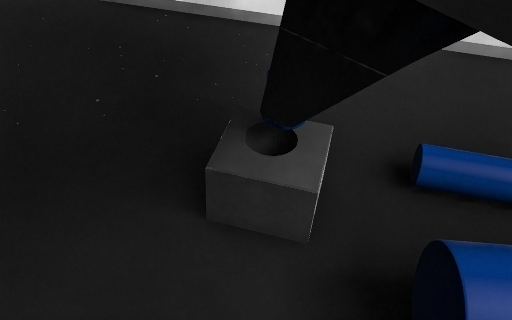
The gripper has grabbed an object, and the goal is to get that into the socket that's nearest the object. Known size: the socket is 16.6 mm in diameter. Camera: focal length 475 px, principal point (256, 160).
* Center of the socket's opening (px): (271, 138)
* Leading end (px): (283, 116)
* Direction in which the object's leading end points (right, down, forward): [-0.07, 0.75, 0.66]

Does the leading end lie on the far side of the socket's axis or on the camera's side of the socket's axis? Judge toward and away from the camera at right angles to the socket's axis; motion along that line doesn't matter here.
Far side

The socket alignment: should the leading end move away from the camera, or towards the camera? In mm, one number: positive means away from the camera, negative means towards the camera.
-7.0

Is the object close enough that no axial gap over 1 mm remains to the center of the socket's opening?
No
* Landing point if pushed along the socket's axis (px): (282, 125)
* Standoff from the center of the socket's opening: 3.6 mm
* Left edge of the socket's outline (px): (244, 135)

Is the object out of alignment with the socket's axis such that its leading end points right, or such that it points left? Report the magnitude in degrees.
Left, 1°
